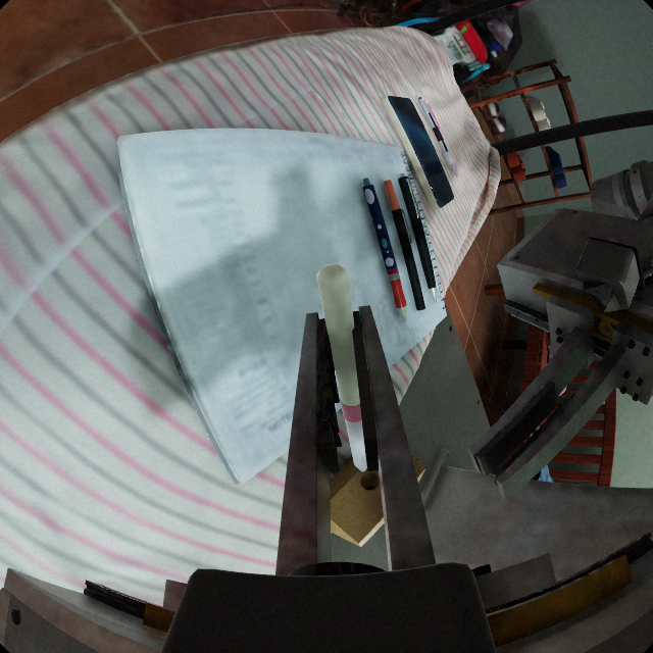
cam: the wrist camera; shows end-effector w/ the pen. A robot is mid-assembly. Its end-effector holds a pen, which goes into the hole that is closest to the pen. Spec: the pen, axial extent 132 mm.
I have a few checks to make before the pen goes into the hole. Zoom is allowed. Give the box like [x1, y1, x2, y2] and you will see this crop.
[310, 410, 420, 520]
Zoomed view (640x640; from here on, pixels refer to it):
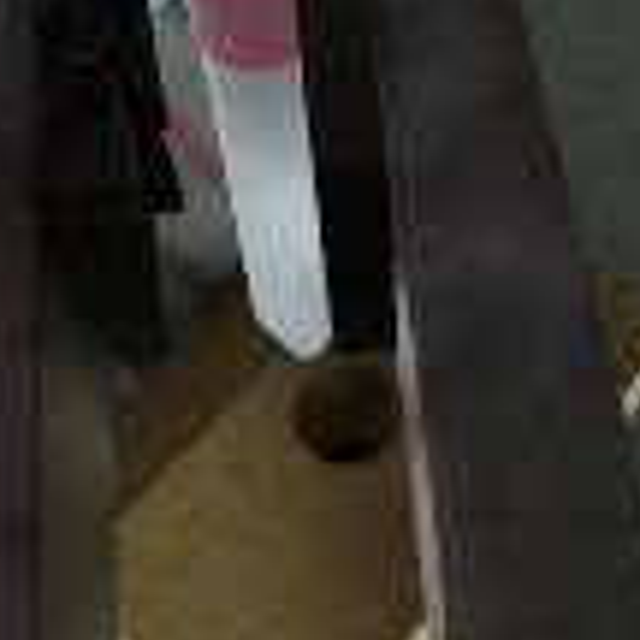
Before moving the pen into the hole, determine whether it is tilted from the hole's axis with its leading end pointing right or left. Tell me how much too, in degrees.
Right, 1°
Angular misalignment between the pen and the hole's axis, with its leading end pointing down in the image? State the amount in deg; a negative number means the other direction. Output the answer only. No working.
7
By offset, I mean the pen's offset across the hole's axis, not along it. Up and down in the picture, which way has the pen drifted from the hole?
Up
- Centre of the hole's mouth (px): [348, 414]
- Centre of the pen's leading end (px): [307, 344]
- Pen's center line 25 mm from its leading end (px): [291, 239]
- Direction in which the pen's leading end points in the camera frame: [0.15, 0.75, 0.65]
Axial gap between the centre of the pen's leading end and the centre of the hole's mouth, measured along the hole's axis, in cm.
Can't tell exactly when looking along the axis: probably 0.00 to 1.20 cm. A look from the side would settle it.
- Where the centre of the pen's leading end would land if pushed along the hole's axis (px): [309, 366]
